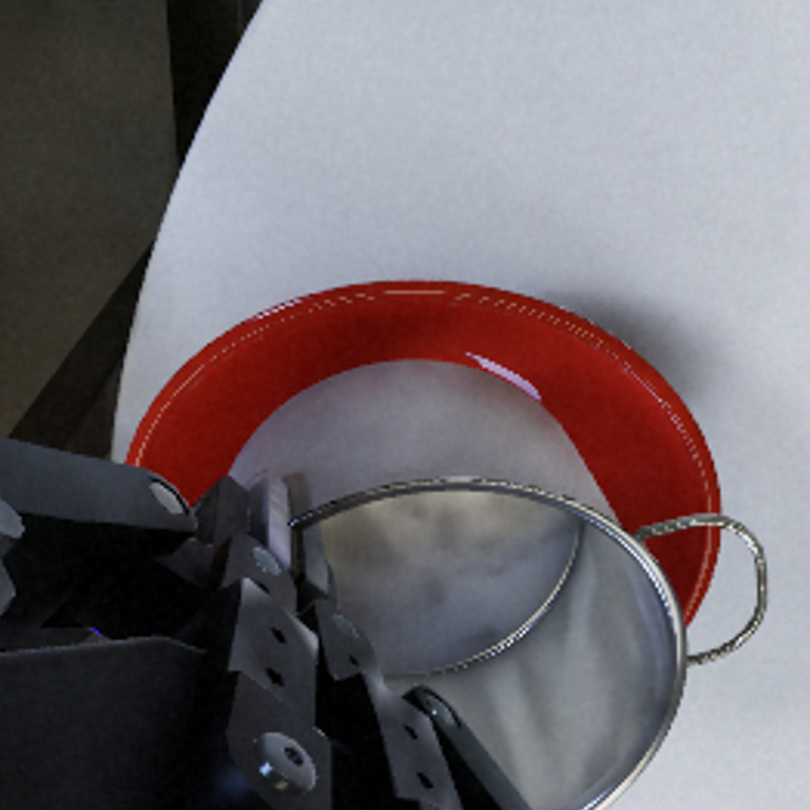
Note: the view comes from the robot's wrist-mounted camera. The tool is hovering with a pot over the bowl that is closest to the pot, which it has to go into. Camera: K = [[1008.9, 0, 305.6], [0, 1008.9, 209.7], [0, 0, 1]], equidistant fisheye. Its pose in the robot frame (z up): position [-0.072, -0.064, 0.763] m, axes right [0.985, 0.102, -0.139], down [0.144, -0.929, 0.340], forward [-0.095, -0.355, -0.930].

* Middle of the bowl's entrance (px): (416, 562)
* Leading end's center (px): (405, 532)
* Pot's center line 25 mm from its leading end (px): (415, 586)
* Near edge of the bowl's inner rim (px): (437, 301)
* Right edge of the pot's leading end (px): (585, 530)
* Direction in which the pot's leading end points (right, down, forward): [0.01, -0.18, 0.98]
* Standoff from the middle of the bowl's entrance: 15 mm
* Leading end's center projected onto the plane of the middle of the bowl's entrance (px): (409, 496)
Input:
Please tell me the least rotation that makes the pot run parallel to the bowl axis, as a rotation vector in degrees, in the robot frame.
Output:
[10, -7, 0]
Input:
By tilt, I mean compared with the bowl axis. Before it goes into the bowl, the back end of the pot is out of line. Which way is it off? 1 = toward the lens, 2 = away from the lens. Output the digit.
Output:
1
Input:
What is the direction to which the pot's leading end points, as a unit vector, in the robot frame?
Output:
[-0.11, -0.18, -0.98]
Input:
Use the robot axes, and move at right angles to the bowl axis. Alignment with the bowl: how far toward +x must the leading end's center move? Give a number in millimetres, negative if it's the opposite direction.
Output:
5
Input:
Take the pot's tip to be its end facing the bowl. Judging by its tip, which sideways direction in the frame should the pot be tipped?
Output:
Right
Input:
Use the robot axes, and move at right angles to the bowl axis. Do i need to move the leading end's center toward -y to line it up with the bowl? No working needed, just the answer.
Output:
Yes
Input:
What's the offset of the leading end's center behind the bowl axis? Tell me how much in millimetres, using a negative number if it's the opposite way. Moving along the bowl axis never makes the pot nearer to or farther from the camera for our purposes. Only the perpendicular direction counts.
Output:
-21
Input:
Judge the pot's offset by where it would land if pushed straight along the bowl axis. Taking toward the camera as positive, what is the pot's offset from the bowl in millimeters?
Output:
21 mm
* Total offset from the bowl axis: 22 mm
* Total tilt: 12°
